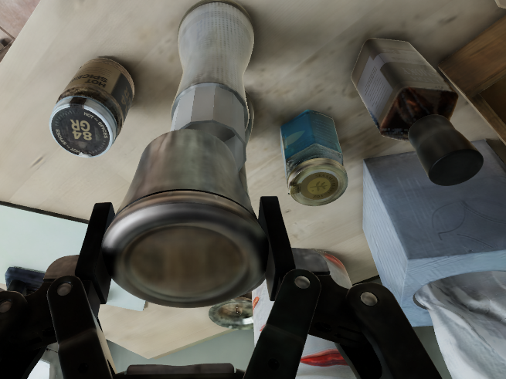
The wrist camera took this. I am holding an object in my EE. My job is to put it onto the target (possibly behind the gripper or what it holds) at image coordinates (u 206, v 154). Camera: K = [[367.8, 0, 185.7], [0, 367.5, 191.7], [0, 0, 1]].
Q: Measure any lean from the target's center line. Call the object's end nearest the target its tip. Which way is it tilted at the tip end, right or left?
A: left

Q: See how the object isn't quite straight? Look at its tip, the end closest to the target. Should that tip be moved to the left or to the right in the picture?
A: Right

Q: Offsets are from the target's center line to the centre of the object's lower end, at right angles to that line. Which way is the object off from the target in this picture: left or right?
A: left

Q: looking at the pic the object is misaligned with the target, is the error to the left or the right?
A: to the left

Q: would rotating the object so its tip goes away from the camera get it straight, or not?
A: no

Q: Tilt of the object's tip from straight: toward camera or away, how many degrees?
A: Away, 2°
